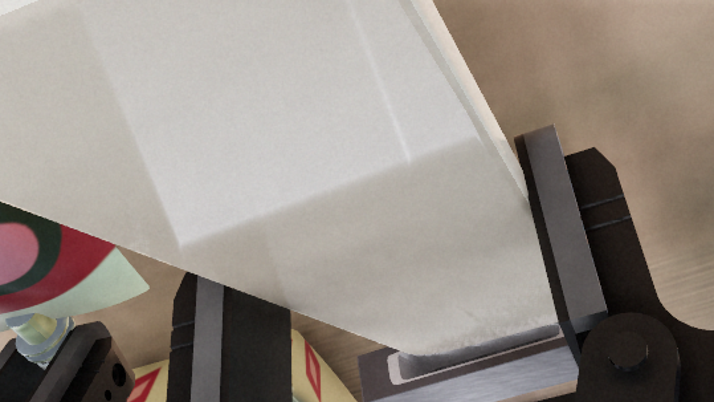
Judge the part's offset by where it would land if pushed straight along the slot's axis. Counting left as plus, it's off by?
-14.0 mm
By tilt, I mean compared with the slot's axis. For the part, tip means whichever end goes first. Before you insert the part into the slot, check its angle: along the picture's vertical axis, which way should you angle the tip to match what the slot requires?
Down
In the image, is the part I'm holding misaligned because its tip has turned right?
No
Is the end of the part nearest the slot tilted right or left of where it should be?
left
